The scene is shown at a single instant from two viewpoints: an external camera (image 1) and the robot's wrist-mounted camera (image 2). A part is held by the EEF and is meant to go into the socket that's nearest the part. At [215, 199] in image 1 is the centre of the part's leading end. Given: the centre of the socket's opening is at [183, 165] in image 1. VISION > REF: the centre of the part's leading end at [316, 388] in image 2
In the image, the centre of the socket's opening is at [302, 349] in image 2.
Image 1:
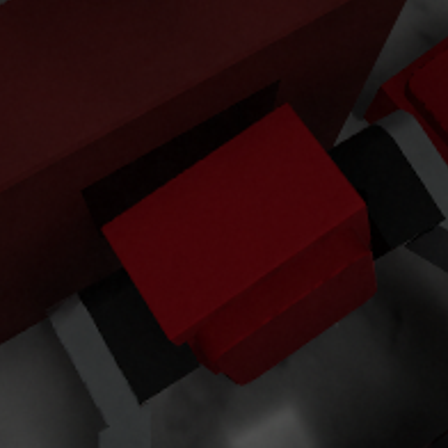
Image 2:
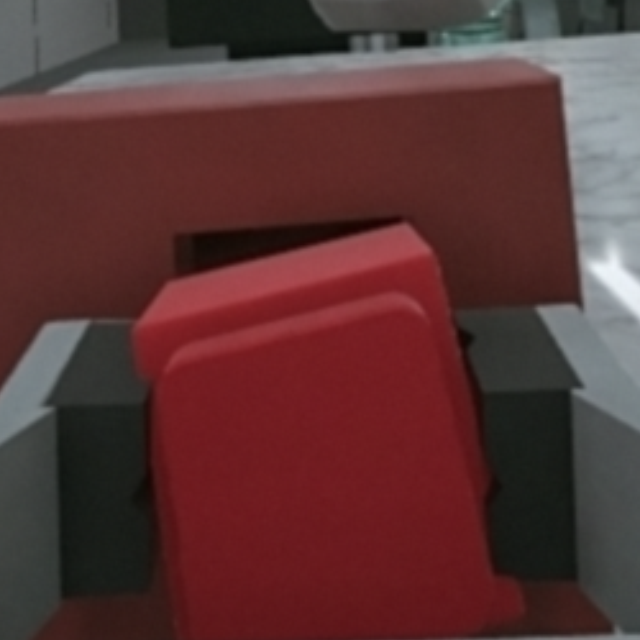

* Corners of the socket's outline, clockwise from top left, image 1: [80, 190], [281, 77], [263, 145], [100, 239]
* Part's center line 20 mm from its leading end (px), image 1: [287, 303]
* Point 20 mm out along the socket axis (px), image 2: [301, 454]
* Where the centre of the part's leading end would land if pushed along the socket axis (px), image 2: [315, 356]
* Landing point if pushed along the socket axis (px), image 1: [192, 162]
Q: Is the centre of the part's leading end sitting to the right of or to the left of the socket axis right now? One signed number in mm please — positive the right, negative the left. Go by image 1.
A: 1.5
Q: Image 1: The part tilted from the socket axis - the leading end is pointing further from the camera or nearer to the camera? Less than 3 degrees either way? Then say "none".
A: Further
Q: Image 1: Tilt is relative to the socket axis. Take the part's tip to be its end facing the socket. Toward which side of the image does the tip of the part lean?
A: Left
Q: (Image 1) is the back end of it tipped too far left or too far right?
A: right
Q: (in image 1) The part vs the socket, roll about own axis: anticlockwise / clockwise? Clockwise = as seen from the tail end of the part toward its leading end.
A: Anticlockwise
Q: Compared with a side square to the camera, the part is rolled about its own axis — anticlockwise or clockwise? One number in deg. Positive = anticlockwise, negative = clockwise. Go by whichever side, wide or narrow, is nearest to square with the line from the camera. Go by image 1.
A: -1
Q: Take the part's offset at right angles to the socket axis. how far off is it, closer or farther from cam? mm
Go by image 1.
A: farther, 1.3 mm
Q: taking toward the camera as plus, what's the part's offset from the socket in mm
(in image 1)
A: -1.3 mm
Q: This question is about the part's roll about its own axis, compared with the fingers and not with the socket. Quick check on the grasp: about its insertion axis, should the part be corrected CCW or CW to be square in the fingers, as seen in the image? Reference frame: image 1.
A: CW
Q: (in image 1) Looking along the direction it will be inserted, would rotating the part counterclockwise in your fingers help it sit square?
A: No
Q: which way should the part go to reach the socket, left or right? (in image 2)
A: left
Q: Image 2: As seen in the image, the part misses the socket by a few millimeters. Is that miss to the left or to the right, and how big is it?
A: To the right, 1.7 mm
